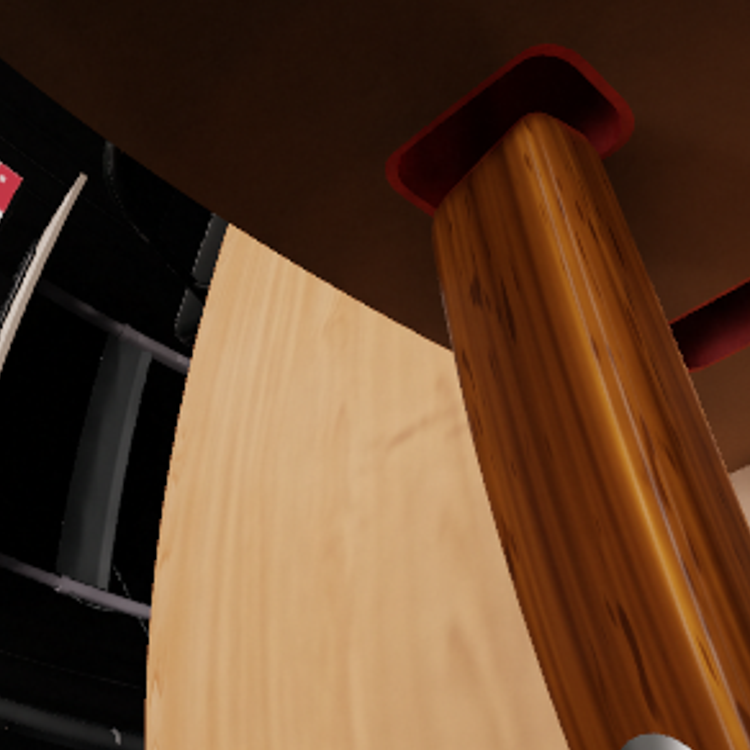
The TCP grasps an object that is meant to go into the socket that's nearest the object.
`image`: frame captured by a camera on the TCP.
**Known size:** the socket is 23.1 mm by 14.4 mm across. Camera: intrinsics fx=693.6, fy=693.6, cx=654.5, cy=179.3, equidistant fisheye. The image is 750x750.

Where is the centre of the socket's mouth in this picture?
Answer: (507, 150)

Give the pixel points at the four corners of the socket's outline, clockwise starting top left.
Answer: (381, 170), (549, 40), (638, 130), (476, 237)

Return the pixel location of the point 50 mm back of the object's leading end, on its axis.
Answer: (674, 693)

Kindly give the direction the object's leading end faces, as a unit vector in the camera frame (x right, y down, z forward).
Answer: [-0.33, -0.68, 0.65]

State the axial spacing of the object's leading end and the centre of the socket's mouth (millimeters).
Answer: 2.1 mm

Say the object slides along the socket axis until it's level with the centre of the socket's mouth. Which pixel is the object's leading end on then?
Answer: (503, 149)

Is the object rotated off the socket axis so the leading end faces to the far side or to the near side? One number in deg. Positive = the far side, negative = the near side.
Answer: -1.3

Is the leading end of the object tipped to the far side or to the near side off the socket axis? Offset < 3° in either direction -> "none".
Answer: none

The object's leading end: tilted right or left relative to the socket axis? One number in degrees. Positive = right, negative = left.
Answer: -8.8

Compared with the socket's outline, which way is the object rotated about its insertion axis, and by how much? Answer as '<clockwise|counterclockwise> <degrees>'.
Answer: counterclockwise 7.0
